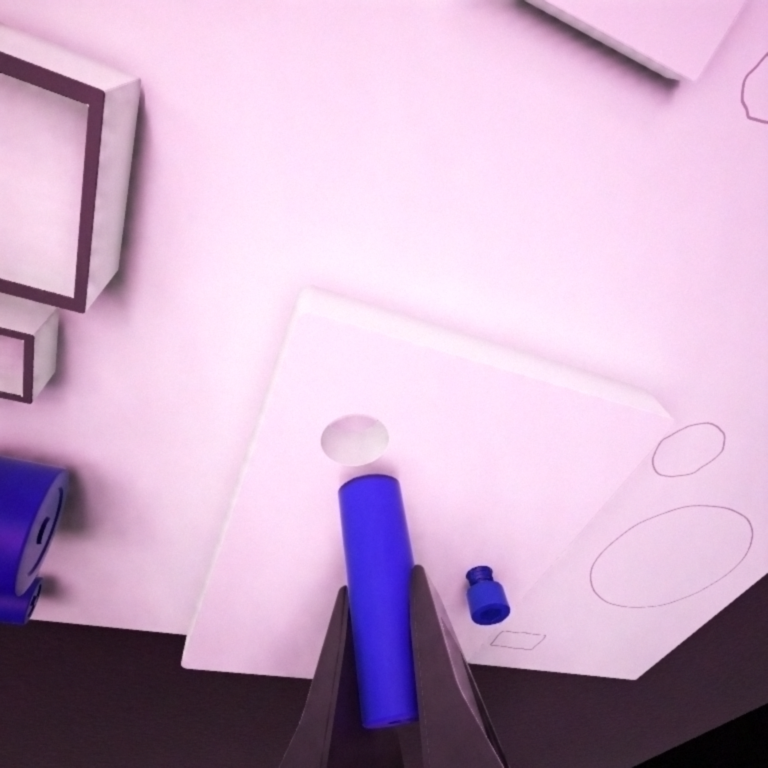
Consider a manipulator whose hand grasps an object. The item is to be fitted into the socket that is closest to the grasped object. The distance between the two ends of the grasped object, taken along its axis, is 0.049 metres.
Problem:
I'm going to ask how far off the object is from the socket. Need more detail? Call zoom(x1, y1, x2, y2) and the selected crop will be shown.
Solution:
zoom(90, 298, 560, 768)
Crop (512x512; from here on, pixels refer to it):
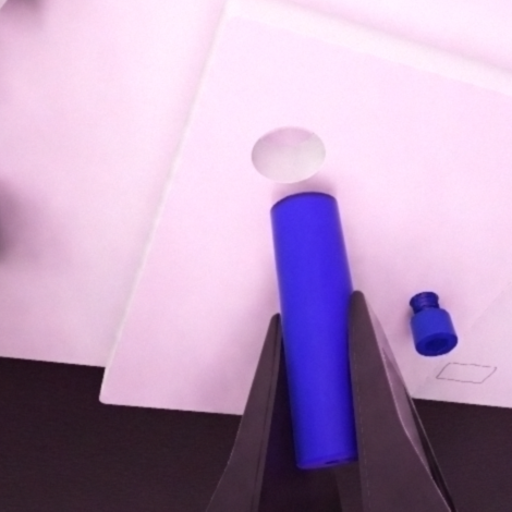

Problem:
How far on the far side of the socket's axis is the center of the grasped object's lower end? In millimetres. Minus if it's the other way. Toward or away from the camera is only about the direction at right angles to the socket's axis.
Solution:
6.9

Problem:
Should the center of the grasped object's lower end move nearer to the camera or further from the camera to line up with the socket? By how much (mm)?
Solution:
Nearer, 6.9 mm
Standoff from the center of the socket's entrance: 10.1 mm
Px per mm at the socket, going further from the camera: 3.2
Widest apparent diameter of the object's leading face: 69 px
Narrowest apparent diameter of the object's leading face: 31 px
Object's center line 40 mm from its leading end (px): (332, 403)

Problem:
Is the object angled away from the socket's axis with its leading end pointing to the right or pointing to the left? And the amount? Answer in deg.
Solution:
Left, 2 degrees

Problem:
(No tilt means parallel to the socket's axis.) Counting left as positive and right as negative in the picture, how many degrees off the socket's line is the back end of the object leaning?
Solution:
-2°
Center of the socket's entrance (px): (288, 156)
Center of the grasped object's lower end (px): (303, 207)

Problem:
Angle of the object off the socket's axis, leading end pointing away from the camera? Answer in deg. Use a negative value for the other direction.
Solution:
-17

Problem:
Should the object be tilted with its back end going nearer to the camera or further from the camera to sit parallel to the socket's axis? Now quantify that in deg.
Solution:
Nearer, 17 degrees
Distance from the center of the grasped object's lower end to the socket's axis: 7.2 mm
